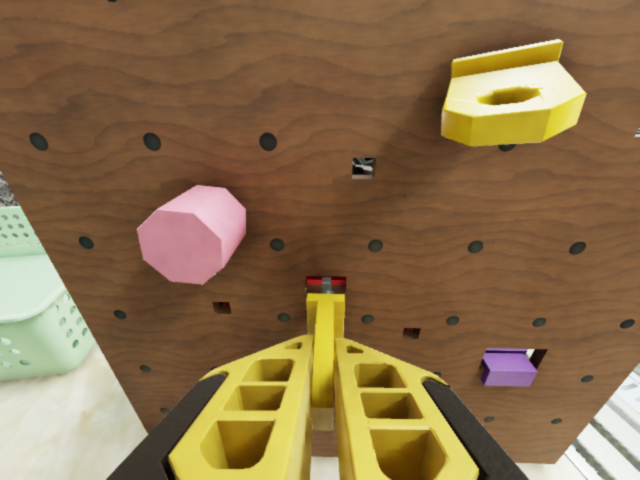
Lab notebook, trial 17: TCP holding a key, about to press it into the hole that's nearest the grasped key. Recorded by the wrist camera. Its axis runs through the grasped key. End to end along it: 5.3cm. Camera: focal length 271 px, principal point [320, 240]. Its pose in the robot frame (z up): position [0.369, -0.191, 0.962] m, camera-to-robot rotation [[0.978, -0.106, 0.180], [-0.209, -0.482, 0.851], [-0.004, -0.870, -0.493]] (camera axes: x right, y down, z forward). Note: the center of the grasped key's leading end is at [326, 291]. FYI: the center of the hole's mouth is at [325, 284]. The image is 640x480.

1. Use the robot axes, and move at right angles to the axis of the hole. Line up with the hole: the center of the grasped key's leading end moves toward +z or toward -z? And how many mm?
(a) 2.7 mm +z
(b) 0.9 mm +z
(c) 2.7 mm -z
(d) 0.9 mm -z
a

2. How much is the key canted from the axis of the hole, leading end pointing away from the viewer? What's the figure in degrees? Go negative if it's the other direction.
-2

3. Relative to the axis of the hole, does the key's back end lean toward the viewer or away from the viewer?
away

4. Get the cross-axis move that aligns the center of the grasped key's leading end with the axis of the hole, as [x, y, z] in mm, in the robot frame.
[-0.4, 0.2, 2.7]

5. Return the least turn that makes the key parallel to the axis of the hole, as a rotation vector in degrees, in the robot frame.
[-2, 1, 1]

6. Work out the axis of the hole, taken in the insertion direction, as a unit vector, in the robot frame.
[0.24, 0.97, -0.02]

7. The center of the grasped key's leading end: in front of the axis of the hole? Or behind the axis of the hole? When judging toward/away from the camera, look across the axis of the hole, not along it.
behind

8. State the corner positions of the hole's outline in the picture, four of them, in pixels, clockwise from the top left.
[305, 276], [346, 276], [345, 292], [305, 292]

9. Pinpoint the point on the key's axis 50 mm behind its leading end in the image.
[322, 408]

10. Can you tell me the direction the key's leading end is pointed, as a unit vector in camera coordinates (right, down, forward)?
[0.04, -0.51, 0.86]

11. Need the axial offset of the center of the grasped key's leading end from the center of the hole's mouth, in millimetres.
1.1 mm

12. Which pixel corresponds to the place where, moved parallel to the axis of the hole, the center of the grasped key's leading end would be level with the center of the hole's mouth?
[326, 289]
